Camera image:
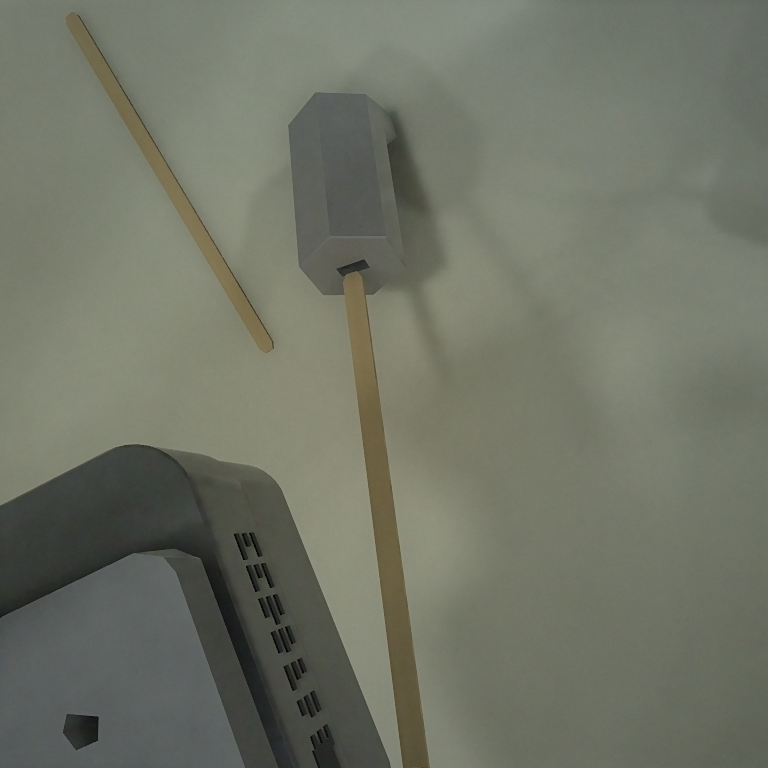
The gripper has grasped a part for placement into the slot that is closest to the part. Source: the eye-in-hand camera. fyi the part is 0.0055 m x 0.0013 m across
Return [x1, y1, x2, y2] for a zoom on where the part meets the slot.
[300, 250, 440, 390]
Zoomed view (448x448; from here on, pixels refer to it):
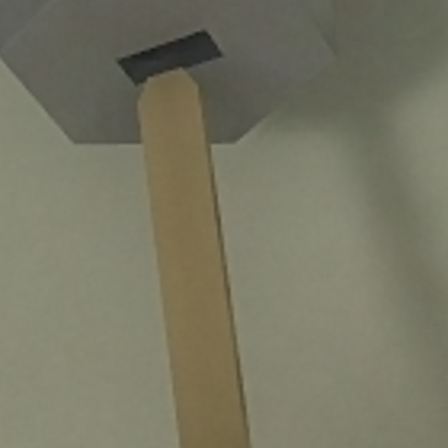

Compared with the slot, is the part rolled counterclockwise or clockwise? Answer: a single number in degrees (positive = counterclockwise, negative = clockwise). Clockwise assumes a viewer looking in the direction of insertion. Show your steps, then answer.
Across its leading end, its midline runs from (141, 84) to (193, 68)
Matched to the slot, that would run from (142, 84) to (193, 68)
So it's rolled about 2° clockwise
Answer: -2

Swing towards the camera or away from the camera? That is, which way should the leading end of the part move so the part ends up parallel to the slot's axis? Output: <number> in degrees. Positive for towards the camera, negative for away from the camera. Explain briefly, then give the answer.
Leading end at (167, 76)
30 mm back along its center line: (208, 393)
If it were straight, that would be at (202, 380)
The difference has a component of 15.0 px away from the camera
At about 6.21 px/mm, that's 15.0 / 6.21 = 2.4 mm
Its rear end leans asin(2.4 / 30) = 5° that way, so its leading end points towards the camera
Answer: -5
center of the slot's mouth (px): (170, 58)
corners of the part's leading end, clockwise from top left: (138, 80), (190, 64), (196, 72), (144, 87)
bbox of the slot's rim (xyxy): [115, 29, 224, 85]
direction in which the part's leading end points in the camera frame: [-0.13, -0.90, 0.41]
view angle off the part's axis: 58°
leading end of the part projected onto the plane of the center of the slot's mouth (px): (165, 61)
